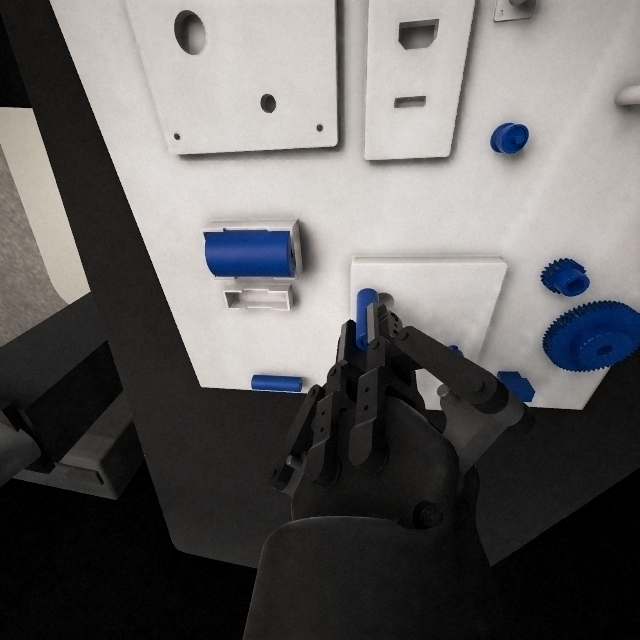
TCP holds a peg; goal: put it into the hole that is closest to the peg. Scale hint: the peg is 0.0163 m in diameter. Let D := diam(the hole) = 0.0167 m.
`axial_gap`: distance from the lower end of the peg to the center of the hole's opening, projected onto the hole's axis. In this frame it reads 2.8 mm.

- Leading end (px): (367, 296)
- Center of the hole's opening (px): (383, 302)
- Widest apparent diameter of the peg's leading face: 22 px
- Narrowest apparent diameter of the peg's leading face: 17 px
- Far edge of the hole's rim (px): (383, 311)
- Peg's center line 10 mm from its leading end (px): (367, 304)
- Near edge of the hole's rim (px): (382, 292)
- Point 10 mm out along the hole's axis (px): (383, 309)
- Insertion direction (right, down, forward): [0.12, -0.56, 0.82]
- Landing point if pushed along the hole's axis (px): (367, 295)
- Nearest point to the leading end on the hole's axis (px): (383, 304)
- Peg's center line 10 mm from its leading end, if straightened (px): (367, 303)

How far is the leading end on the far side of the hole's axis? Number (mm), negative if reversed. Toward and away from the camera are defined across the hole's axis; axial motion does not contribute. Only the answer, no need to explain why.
-7.5

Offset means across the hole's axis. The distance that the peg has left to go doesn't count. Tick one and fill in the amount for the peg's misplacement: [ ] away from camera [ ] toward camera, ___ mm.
Toward camera, 7.5 mm
